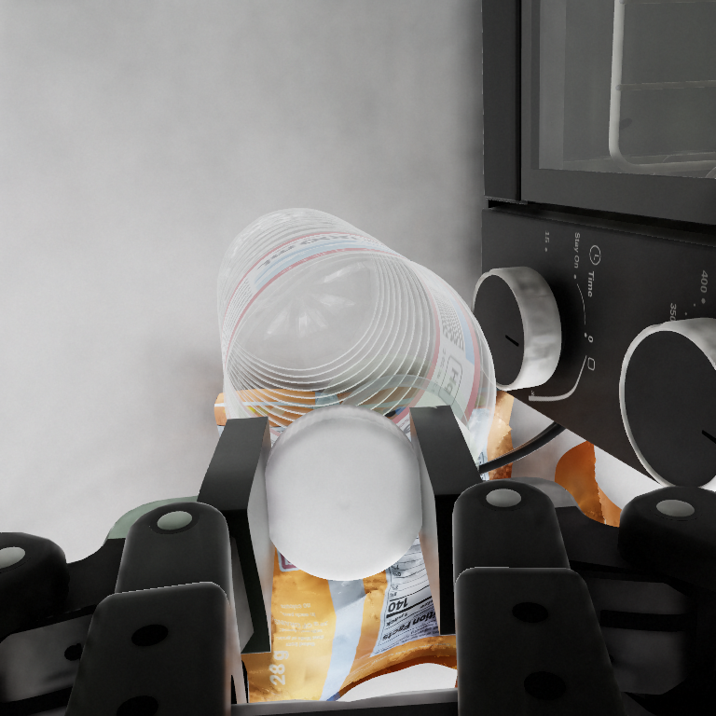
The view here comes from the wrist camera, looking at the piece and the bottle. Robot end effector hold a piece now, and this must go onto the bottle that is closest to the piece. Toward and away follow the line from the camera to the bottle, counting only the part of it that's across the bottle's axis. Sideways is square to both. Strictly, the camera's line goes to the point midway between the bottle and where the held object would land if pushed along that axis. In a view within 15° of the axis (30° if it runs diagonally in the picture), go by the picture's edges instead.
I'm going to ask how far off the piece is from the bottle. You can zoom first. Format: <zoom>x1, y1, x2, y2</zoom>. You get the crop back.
<zoom>120, 240, 560, 680</zoom>
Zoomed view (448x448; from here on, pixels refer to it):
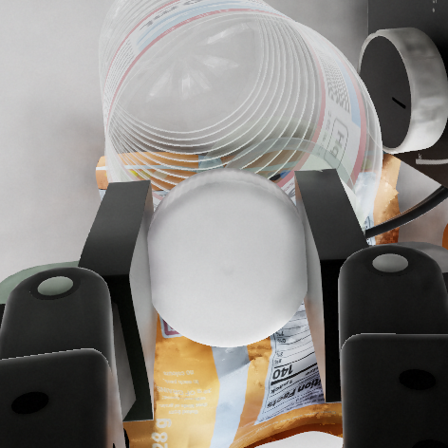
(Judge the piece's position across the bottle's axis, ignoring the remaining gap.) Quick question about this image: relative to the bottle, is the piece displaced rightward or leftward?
It's displaced leftward.
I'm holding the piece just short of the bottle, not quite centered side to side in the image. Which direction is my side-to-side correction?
Rightward.
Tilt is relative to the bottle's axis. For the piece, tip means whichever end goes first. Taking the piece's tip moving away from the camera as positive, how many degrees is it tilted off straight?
12°
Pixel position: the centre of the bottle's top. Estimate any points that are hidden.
[283, 212]
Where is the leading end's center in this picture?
[226, 247]
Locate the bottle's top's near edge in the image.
[251, 148]
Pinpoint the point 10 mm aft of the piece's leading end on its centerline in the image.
[227, 265]
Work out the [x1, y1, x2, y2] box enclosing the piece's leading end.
[145, 168, 307, 325]
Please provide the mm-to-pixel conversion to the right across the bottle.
5.4
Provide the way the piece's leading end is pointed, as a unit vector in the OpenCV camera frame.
[-0.03, -0.12, 0.99]
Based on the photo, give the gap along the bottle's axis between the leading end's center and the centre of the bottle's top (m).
0.0119
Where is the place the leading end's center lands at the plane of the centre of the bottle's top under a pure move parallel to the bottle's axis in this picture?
[215, 220]
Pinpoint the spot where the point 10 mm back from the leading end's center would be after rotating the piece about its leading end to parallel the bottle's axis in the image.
[237, 274]
